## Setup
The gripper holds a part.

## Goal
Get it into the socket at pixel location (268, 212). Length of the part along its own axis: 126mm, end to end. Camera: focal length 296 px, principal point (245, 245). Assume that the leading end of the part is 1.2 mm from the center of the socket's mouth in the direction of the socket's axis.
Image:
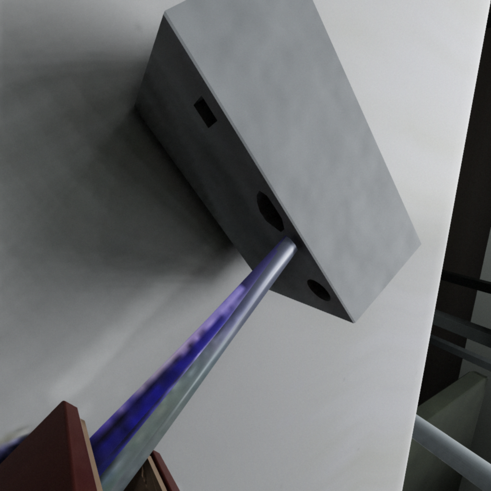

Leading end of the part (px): (291, 243)
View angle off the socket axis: 65°
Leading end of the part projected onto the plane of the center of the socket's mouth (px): (294, 240)
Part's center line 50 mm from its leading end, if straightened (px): (135, 391)
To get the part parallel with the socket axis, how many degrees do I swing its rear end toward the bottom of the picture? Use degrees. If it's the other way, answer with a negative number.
-5
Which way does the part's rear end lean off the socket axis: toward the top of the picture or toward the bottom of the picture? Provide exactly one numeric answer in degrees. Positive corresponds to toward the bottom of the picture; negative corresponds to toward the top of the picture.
5
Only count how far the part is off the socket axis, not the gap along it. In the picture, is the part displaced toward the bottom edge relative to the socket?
Yes
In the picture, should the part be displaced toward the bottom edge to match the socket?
No
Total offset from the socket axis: 10.1 mm
